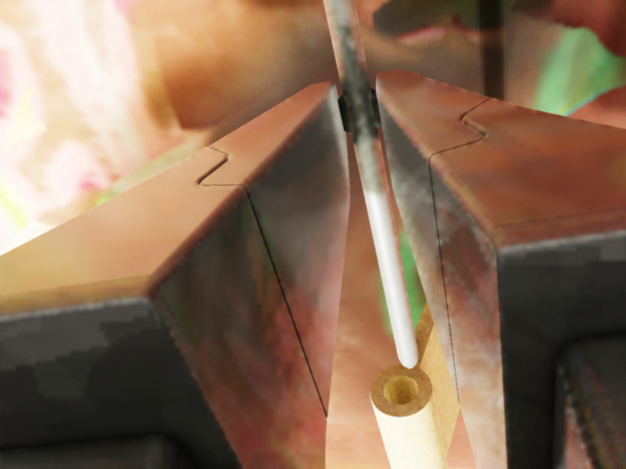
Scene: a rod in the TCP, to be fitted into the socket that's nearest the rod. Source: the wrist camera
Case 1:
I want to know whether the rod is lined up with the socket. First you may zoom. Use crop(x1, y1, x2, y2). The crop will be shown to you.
crop(320, 279, 510, 469)
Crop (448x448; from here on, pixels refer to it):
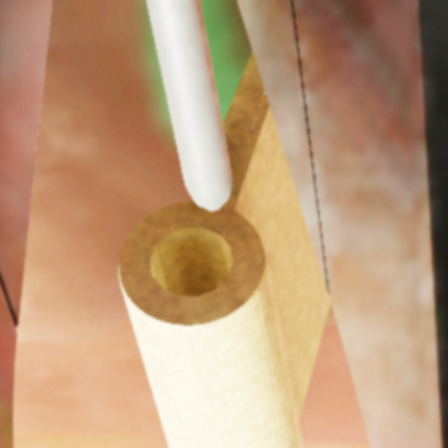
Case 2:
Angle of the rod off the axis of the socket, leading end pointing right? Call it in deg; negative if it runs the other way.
-1
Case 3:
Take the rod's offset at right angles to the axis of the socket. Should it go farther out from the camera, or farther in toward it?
Farther out from the camera, 2.2 mm.
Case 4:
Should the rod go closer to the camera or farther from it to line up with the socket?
Farther
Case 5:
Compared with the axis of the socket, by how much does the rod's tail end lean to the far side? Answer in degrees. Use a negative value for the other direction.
1
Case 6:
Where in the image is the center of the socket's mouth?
x=191, y=261
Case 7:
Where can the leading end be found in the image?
x=213, y=204
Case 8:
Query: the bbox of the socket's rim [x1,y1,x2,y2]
[150, 227, 232, 296]
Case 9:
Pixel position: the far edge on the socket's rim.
x=183, y=227
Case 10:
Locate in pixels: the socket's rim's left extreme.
x=150, y=269
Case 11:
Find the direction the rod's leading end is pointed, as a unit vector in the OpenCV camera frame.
[0.21, 0.74, 0.64]
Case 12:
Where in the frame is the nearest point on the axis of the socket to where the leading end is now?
x=174, y=193
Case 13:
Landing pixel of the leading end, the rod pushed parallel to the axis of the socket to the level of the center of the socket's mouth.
x=228, y=272
